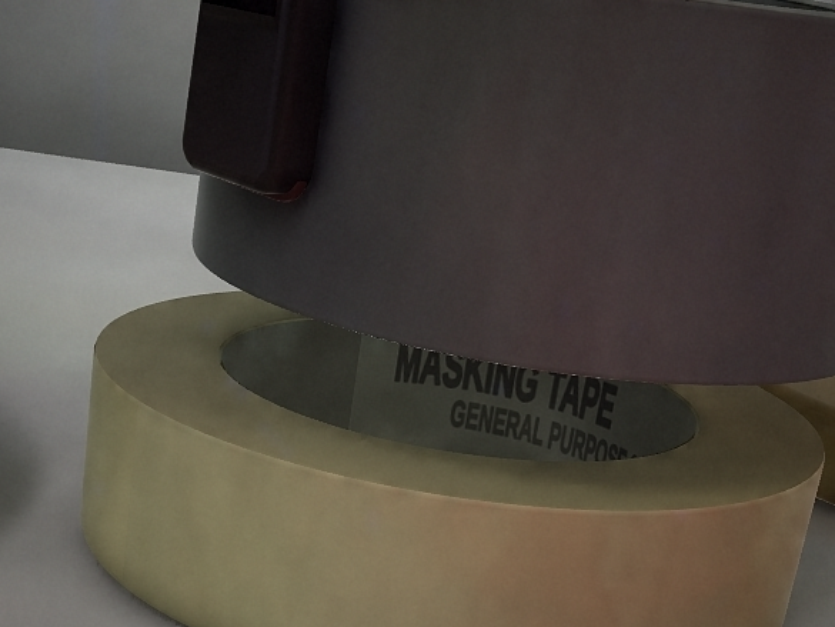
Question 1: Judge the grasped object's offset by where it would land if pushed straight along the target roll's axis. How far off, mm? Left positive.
-8.7 mm
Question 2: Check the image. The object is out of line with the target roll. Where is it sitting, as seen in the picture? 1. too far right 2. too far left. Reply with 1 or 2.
1
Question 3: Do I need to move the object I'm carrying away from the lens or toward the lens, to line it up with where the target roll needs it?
I need to move it away from the lens.
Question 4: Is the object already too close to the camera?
Yes
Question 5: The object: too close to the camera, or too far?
Too close
